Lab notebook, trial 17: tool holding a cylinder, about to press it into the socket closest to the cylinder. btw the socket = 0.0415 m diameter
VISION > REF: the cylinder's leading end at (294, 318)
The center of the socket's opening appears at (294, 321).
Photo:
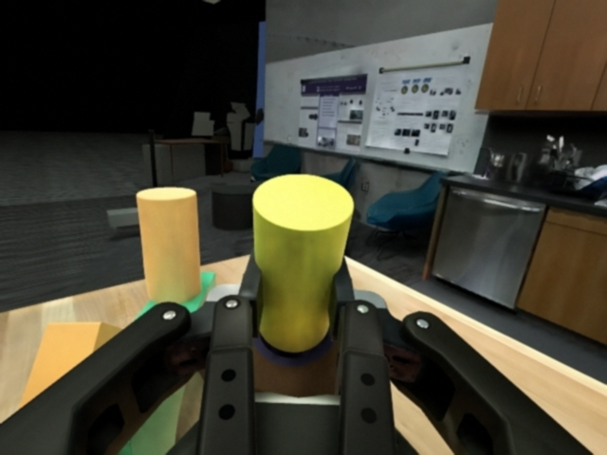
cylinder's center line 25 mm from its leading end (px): (296, 287)
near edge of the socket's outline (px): (300, 357)
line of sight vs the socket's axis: 34.2 degrees
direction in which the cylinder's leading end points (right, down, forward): [-0.07, 0.78, 0.62]
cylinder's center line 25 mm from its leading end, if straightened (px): (289, 287)
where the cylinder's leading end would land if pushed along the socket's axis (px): (295, 325)
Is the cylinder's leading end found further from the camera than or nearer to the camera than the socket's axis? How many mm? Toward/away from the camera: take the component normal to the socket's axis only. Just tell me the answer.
2.6 mm nearer
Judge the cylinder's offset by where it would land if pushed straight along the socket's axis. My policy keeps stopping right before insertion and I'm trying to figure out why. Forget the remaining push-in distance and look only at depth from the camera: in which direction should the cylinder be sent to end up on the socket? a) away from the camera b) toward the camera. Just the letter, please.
a
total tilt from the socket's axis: 8.2 degrees
